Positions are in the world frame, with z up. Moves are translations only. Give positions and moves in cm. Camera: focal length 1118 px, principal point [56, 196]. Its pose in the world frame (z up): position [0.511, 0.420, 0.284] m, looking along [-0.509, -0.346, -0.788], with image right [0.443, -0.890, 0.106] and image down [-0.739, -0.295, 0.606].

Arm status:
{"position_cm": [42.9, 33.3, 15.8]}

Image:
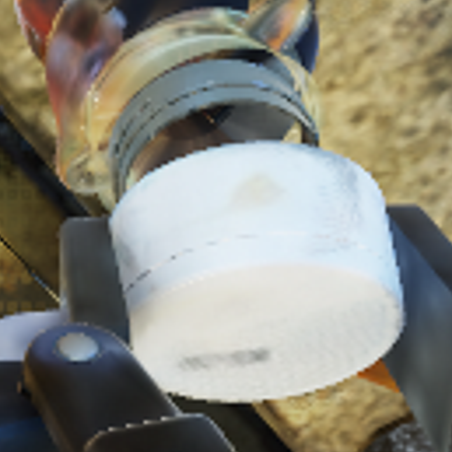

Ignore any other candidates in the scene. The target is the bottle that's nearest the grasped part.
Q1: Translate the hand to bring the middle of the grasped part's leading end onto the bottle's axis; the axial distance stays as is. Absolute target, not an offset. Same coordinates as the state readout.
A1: [42.7, 33.1, 15.8]

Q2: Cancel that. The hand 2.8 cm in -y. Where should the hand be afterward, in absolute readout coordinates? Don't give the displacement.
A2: [42.9, 30.5, 15.8]
